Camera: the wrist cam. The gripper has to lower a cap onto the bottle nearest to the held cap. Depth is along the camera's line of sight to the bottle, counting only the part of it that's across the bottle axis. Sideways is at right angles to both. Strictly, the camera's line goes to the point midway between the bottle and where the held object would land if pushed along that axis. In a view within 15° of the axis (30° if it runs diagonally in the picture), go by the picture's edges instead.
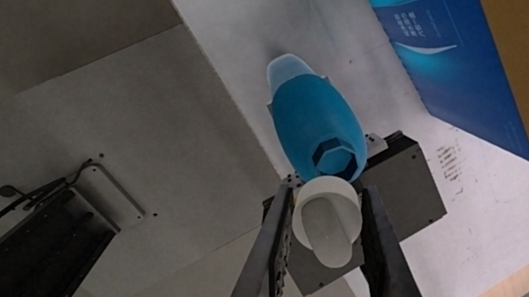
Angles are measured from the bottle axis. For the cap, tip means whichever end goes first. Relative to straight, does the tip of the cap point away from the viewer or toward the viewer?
away
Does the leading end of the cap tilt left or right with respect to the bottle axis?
Right
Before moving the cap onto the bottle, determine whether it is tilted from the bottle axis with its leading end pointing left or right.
Right
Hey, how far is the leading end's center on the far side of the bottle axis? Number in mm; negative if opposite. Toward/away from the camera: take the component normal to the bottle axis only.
6
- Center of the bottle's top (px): [338, 167]
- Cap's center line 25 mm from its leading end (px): [327, 238]
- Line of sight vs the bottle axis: 32°
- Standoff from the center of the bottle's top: 16 mm
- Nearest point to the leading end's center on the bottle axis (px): [346, 181]
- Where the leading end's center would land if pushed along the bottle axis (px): [321, 186]
